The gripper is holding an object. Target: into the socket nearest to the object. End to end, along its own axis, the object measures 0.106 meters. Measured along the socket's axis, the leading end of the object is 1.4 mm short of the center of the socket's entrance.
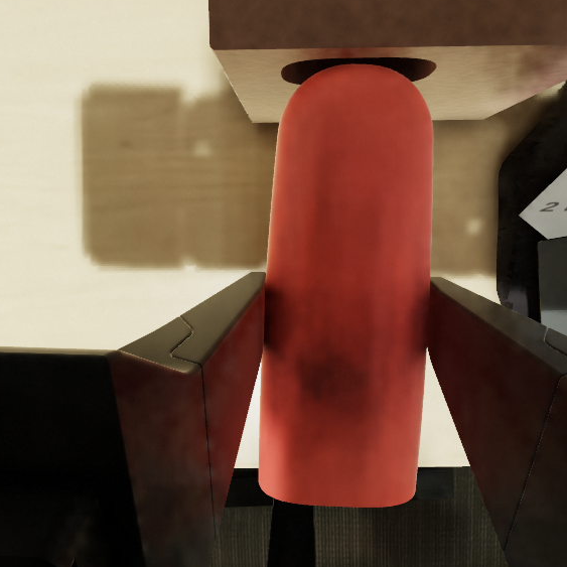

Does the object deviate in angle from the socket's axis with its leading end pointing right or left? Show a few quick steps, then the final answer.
Leading end at (357, 66)
50 mm back along its center line: (345, 284)
If it were straight, that would be at (356, 290)
The difference has a component of 11.1 px left
At about 4.23 px/mm, that's 11.1 / 4.23 = 2.6 mm
Its tail end leans asin(2.6 / 50) = 3° that way, so its leading end points right
Final answer: right
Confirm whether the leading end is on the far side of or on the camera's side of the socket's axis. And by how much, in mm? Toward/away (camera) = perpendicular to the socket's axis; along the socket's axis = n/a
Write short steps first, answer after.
Leading end at (357, 66), socket at (356, 73)
Gap along the axis ≈ 1.4 mm
Pushed straight in, it lands at (357, 59)
Its miss has a component of 13.4 px towards the camera
Scale that way ≈ 1.38 px/mm
Offset = 13.4 / 1.38 = 9.7 mm
Final answer: camera's side, 9.7 mm
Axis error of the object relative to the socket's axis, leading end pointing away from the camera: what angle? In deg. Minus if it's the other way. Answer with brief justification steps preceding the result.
If it were straight, the object would be seen about 73° from end-on
It's seen about 80° from end-on
Its tail end leans 80 - 73 = 7° away from the camera, so its leading end points towards the camera
Final answer: -7
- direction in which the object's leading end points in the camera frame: [0.02, -0.97, -0.22]
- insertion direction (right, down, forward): [-0.01, -0.99, -0.10]
